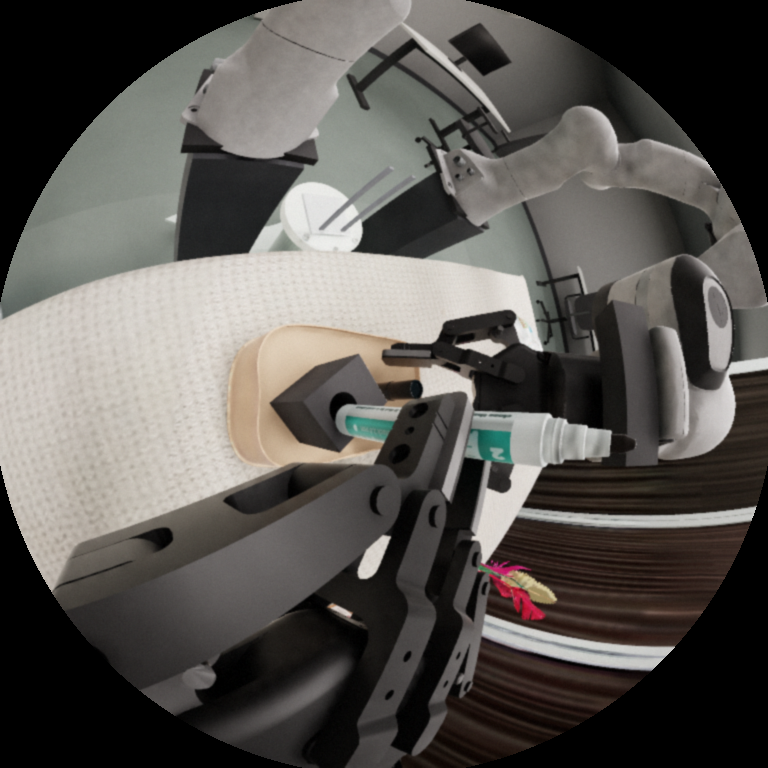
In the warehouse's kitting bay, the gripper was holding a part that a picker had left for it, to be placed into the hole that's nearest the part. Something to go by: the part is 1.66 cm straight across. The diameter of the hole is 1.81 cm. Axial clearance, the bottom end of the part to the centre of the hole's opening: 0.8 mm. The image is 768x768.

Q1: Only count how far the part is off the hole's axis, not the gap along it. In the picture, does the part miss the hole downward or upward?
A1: It misses downward in the picture.
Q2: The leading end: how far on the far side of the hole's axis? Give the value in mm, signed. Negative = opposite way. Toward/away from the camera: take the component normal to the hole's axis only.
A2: 2
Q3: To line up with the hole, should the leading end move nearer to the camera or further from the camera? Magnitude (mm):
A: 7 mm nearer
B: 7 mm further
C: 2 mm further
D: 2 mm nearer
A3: D
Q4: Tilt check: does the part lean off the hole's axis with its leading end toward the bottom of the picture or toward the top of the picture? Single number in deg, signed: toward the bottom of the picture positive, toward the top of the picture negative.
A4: -3
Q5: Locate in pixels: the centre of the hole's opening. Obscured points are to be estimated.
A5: [343, 408]
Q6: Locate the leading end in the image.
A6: [348, 419]
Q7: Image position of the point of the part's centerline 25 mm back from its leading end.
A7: [377, 423]
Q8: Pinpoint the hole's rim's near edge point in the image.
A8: [329, 408]
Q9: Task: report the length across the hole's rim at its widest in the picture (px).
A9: 34 px
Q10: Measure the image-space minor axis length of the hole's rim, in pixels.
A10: 28 px
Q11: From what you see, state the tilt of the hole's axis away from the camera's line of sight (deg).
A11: 33°
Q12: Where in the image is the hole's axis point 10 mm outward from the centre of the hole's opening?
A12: [354, 408]
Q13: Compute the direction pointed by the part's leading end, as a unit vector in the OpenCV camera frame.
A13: [-0.66, 0.03, 0.75]
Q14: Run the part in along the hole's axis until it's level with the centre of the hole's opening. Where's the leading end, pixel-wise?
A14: [347, 419]
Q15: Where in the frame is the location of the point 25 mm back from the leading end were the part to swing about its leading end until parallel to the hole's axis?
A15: [378, 420]
